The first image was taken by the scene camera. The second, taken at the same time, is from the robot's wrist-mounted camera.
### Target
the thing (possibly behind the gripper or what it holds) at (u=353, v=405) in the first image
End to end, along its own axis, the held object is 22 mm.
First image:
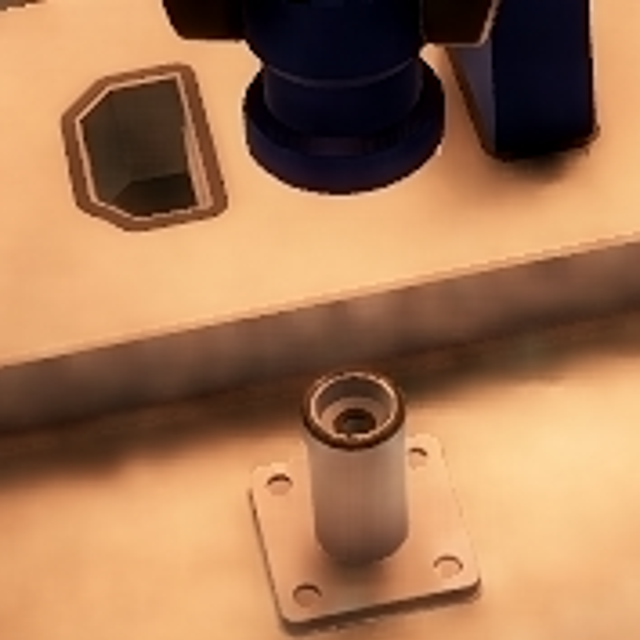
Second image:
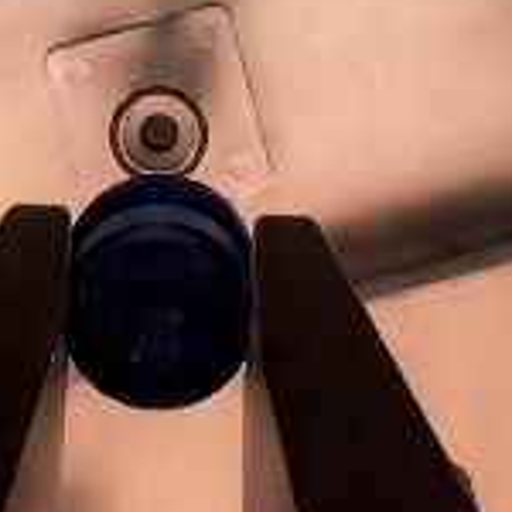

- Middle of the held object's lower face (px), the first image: [344, 134]
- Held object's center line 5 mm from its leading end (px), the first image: [341, 73]
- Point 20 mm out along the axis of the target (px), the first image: [340, 211]
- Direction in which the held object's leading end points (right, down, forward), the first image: [0.06, 0.56, 0.83]
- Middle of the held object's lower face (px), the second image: [159, 267]
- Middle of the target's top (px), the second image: [158, 136]
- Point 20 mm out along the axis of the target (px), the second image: [157, 162]
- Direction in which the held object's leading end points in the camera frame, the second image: [0.01, -0.24, 0.97]
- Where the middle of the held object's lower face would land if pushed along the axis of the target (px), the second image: [160, 227]
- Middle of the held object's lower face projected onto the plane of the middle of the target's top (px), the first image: [357, 332]

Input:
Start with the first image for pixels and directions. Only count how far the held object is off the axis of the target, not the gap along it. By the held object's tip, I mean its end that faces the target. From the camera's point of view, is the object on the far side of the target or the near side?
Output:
The far side

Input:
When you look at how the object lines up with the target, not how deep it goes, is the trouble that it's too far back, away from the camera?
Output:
Yes

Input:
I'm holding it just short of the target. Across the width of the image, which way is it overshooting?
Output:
To the right.

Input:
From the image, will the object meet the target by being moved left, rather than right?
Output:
Yes
